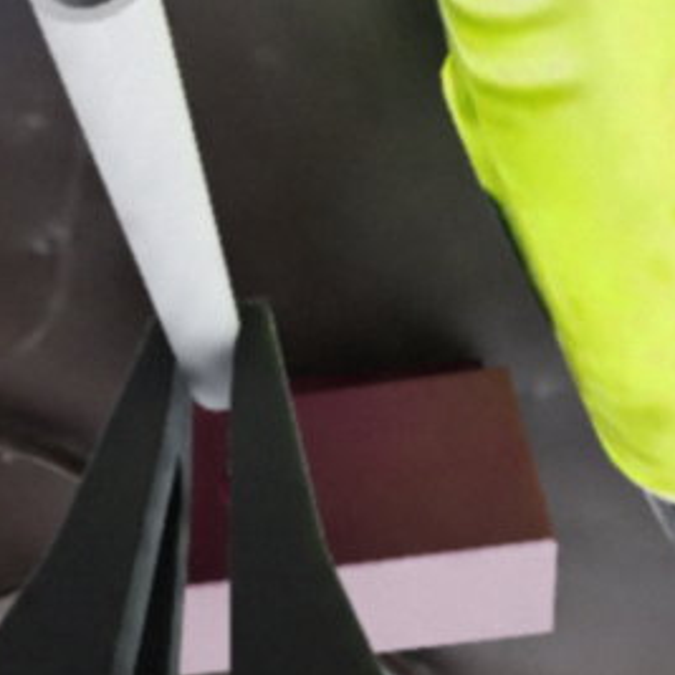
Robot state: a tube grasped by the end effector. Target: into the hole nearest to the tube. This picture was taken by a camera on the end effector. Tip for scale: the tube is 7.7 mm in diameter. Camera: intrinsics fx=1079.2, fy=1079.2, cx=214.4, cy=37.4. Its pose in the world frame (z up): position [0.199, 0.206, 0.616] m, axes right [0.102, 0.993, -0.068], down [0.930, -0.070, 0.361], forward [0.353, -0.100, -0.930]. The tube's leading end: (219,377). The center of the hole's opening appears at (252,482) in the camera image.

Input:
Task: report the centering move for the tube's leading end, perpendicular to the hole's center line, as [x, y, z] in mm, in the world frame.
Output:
[0.2, -0.2, 0.4]
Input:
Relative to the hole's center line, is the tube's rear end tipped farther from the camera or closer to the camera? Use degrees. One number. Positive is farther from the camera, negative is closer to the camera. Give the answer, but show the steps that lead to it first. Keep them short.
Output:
If it were straight, the tube would be seen about 32° from end-on
It's seen about 18° from end-on
Its rear end leans 32 - 18 = 14° closer to the camera, so its leading end points farther from the camera
Answer: -14
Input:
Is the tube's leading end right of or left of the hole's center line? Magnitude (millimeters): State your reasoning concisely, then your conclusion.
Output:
Leading end at (219,377), hole at (252,482)
Gap along the axis ≈ 26.0 mm
Pushed straight in, it lands at (253,478)
Its miss has a component of 2.4 px right
Scale that way ≈ 7.4 px/mm
Offset = 2.4 / 7.4 = 0.3 mm
Answer: 0.3 mm right
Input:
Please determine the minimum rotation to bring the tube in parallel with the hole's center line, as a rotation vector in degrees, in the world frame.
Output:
[2, -13, 4]
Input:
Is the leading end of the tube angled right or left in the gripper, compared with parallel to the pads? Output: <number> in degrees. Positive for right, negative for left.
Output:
+1
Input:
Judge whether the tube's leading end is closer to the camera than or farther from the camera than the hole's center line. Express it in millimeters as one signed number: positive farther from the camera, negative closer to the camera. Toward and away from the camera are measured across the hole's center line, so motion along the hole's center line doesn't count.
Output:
+0.4
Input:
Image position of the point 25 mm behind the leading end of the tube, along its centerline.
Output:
(194,300)
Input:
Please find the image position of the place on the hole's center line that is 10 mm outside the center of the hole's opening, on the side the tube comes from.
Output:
(239,446)
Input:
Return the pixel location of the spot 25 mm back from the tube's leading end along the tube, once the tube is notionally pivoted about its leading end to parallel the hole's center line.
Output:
(176,252)
